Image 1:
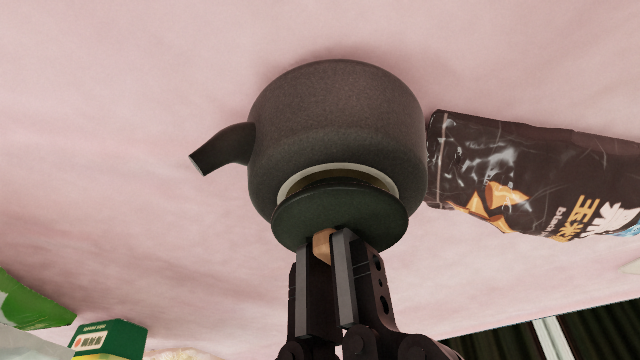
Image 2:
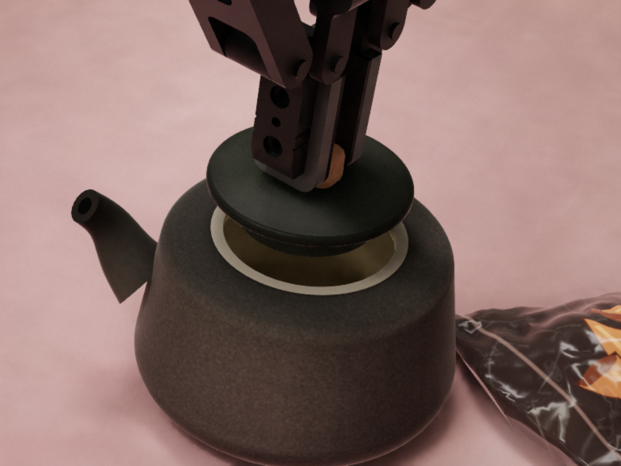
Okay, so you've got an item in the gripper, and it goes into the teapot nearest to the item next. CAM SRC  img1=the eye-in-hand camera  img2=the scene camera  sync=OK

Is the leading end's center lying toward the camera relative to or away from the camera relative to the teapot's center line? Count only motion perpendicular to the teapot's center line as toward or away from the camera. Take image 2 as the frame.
Away

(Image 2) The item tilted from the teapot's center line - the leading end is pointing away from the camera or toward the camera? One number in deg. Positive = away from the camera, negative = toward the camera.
-0.1

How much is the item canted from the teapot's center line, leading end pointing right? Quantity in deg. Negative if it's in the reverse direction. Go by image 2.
0.0

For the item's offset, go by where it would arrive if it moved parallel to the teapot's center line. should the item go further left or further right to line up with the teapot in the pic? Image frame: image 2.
further right
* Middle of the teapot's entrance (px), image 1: (337, 204)
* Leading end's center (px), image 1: (338, 205)
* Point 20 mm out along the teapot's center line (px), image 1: (339, 240)
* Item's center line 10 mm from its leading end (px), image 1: (339, 223)
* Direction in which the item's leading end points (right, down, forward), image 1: [-0.01, -0.76, 0.64]
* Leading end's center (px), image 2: (306, 213)
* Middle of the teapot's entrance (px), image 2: (309, 231)
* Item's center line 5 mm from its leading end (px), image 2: (308, 200)
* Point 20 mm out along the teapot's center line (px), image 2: (316, 175)
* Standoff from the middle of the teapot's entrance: 3.6 mm
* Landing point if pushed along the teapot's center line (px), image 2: (305, 223)
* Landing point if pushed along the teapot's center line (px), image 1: (337, 199)
